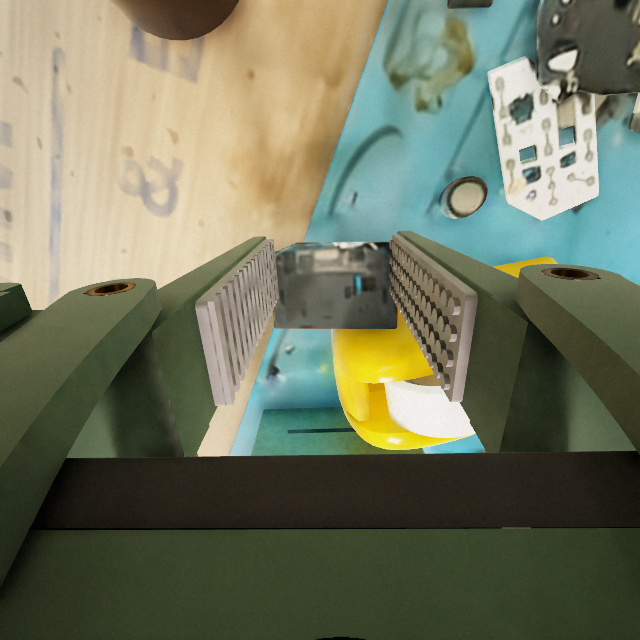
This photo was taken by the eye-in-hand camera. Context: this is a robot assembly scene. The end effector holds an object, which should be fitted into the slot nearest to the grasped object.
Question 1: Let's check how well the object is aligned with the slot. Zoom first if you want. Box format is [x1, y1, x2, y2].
[170, 220, 480, 530]
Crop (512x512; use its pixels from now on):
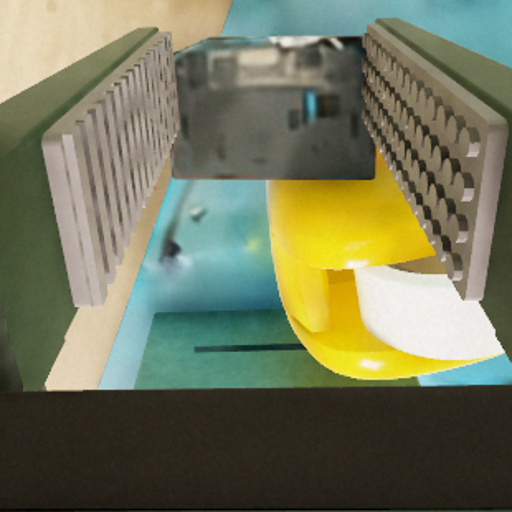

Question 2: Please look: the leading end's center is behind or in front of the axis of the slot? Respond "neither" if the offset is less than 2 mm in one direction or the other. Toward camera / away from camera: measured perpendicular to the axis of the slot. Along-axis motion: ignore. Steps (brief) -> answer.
Leading end at [270, 179], slot at [275, 347]
Gap along the axis ≈ 58.7 mm
Pushed straight in, it lands at [277, 376]
Its miss has a component of 29.4 px toward the viewer
Scale that way ≈ 2.46 px/mm
Offset = 29.4 / 2.46 = 12.0 mm
Answer: in front

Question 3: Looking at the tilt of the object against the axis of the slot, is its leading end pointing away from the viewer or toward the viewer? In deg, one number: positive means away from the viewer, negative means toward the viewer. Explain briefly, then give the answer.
Leading end at [270, 179]
30 mm back along its center line: [266, 49]
If it were straight, that would be at [266, 51]
The difference has a component of 2.3 px away from the viewer
At about 0.75 px/mm, that's 2.3 / 0.75 = 3.1 mm
Its rear end leans asin(3.1 / 30) = 6° that way, so its leading end points toward the viewer
Answer: -6

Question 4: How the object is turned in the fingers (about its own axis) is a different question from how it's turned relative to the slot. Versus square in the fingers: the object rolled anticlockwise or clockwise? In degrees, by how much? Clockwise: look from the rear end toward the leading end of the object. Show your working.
Across its leading end, its midline runs from [172, 180] to [375, 179]
Square in the fingers, that would run from [169, 183] to [373, 175]
So it's rolled about 6° clockwise
Answer: clockwise, 6°

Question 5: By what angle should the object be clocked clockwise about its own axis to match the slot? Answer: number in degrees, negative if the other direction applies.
-7
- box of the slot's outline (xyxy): [192, 341, 359, 352]
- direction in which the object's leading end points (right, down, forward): [0.05, 0.96, 0.26]
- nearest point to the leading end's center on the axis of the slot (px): [269, 161]
